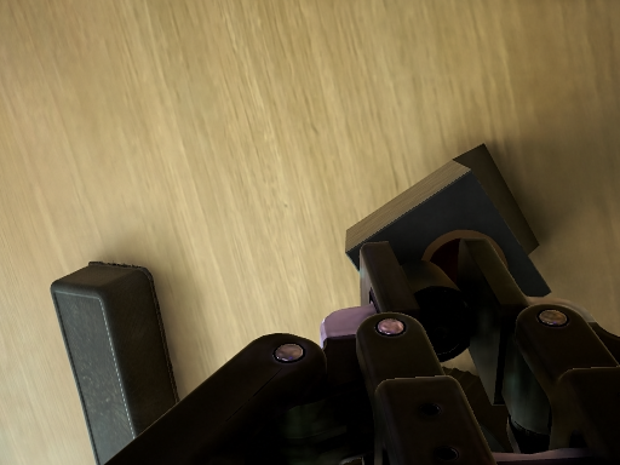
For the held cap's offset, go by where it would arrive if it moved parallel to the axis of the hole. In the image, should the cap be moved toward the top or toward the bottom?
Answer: Top

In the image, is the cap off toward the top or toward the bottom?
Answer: Bottom

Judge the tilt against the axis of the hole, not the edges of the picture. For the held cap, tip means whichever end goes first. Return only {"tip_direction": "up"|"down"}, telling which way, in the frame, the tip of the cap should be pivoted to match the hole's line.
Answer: {"tip_direction": "down"}

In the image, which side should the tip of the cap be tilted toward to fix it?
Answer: Right

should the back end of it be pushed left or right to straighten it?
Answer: left

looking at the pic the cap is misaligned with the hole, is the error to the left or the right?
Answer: to the left
